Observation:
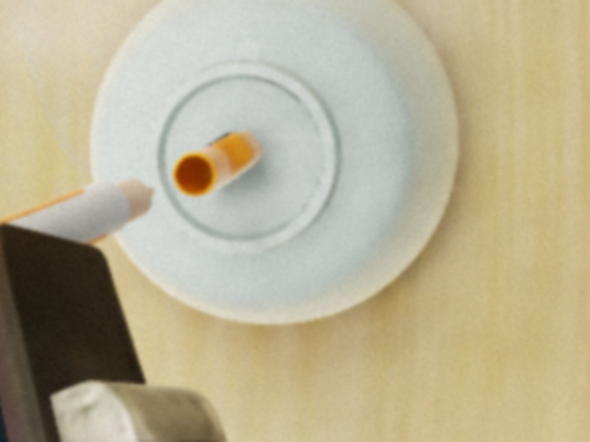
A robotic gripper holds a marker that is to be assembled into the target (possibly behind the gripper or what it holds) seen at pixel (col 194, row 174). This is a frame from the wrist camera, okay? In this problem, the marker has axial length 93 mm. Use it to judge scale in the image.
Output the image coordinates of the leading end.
(151, 190)
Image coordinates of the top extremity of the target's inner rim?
(194, 155)
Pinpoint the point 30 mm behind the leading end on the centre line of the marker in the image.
(69, 226)
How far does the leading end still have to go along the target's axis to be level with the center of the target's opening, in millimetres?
Can't tell exactly from nearly end-on: about 19 to 41 mm. A look from the side would help.
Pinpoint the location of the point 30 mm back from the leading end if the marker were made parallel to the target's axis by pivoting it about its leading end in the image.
(101, 209)
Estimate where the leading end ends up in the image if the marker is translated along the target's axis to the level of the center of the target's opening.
(185, 177)
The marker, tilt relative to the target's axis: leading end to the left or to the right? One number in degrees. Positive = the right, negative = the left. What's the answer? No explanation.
12
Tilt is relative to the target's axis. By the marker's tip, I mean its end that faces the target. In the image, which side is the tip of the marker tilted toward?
Right
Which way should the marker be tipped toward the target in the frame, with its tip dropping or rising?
dropping
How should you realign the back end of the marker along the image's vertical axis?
Tilt it up
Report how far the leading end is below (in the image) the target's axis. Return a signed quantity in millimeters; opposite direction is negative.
0.7
